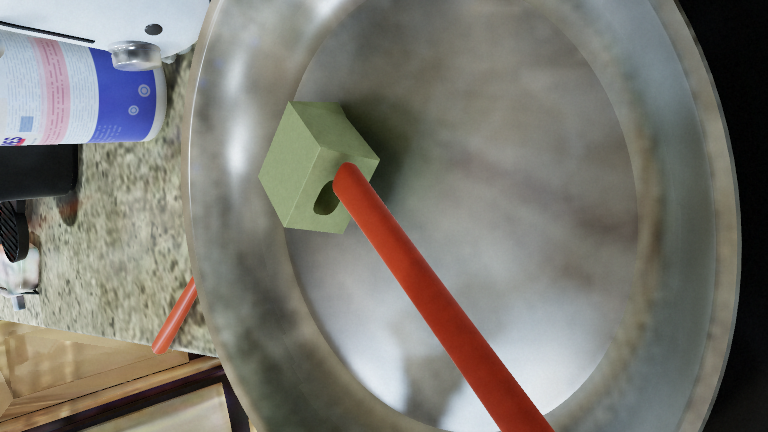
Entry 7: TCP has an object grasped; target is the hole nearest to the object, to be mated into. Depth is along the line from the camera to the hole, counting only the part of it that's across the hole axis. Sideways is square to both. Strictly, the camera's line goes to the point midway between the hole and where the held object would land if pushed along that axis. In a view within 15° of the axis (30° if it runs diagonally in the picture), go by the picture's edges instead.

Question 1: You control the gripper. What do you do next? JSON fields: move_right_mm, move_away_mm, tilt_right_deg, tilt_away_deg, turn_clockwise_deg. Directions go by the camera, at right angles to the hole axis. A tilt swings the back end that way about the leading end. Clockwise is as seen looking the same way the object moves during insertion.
{"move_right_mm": -11.3, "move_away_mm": 14.2, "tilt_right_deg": -1, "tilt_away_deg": 1, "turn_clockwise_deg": 0}
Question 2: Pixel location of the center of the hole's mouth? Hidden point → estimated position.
[329, 198]
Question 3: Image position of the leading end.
[340, 172]
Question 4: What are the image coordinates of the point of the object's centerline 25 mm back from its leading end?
[361, 201]
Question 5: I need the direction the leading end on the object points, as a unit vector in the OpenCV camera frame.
[-0.42, -0.57, 0.71]
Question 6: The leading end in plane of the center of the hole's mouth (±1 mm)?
no
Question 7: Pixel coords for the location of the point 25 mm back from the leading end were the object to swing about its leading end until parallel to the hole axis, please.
[361, 202]
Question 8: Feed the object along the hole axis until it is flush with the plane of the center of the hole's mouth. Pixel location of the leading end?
[336, 166]
